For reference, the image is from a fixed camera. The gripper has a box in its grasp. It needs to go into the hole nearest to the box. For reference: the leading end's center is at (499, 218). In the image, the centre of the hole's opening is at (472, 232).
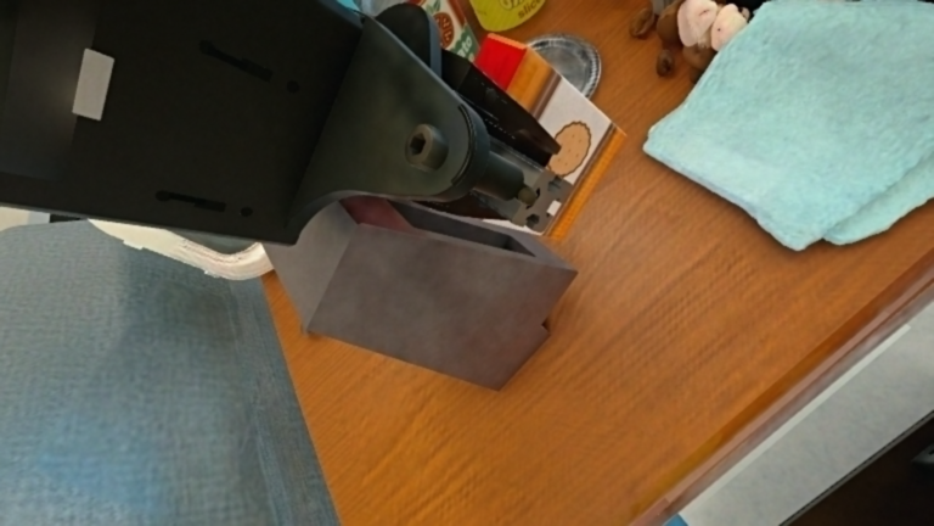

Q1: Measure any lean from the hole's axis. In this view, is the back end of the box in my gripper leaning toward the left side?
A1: Yes
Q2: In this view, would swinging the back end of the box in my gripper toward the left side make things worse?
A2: Yes
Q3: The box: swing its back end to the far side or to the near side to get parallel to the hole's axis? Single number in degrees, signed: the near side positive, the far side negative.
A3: -1
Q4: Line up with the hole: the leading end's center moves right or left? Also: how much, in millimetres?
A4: 5.7 mm left
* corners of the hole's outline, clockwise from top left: (384, 198), (510, 235), (537, 257), (412, 227)
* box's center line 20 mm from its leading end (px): (526, 169)
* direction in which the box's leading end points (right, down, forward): [-0.46, 0.83, 0.32]
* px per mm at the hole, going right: 2.6
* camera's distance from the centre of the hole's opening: 14.9 cm
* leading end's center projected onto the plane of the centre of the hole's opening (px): (485, 240)
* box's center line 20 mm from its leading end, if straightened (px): (528, 170)
